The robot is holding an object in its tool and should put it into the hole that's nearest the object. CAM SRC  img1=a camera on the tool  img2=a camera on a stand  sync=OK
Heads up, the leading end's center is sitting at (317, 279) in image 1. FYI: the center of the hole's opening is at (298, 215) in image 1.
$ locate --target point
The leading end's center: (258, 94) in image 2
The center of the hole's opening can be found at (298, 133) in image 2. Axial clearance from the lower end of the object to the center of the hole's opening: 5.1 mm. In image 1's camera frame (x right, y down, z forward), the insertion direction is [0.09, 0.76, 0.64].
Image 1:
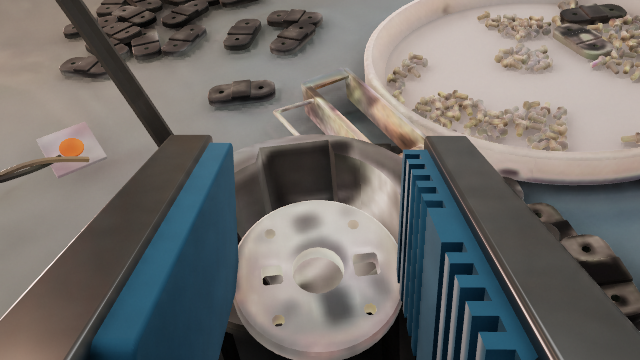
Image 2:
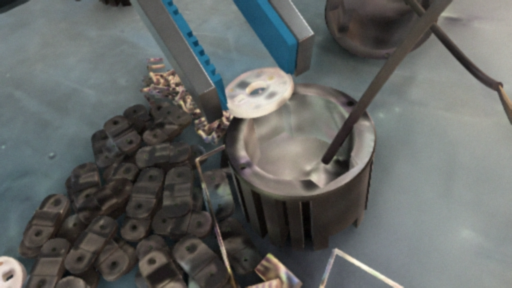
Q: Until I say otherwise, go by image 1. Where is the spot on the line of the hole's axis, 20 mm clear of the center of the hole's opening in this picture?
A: (284, 124)

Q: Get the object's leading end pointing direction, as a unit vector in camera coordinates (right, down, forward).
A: [0.00, 0.62, 0.79]

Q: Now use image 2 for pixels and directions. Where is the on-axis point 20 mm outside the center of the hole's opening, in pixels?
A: (295, 90)

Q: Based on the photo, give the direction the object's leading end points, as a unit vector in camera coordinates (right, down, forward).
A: [0.30, 0.71, 0.64]

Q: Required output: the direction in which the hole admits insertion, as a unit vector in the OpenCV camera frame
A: [0.12, 0.63, 0.76]

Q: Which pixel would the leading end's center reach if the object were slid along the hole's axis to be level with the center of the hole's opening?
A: (260, 104)

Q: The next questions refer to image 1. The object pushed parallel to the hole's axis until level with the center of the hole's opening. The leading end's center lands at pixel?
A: (321, 301)

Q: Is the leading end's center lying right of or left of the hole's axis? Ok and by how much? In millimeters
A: 1.7 mm right

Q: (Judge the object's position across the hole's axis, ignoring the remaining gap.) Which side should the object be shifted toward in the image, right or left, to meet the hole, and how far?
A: Left, 1.7 mm

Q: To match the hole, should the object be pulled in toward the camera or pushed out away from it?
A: Pushed out

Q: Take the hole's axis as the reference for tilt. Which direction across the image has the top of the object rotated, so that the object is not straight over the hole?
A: Right

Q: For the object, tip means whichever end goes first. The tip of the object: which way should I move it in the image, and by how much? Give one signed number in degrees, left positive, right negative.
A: -3°

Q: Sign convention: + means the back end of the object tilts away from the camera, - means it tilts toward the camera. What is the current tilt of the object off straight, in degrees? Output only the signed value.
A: -13

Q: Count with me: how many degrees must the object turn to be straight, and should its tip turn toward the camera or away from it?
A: 13 degrees, toward the camera.
